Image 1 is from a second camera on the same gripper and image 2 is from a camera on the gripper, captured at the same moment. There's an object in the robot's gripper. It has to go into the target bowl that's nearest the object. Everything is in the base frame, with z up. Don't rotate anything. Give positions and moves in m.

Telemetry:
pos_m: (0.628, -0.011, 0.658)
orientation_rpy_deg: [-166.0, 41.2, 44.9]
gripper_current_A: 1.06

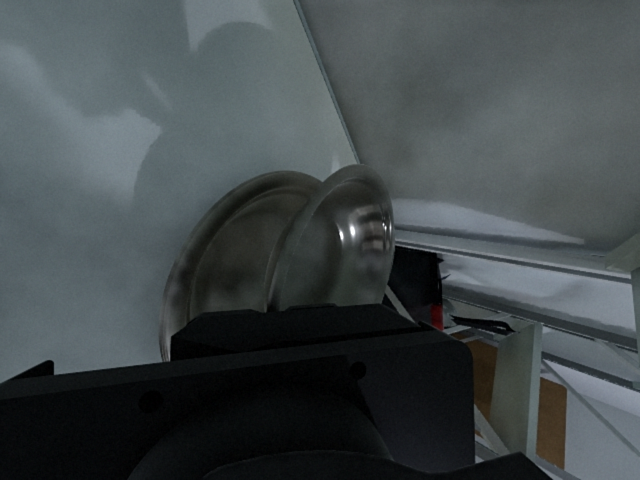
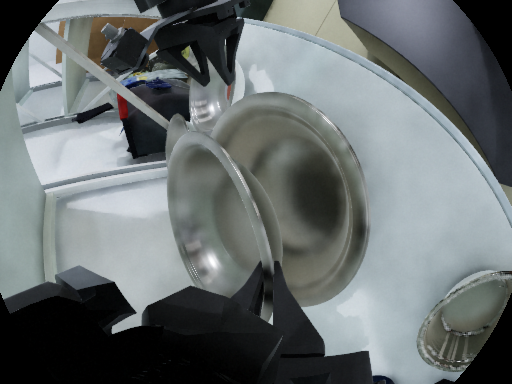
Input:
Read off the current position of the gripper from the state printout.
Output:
(0.628, -0.011, 0.658)
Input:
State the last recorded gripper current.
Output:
1.06 A
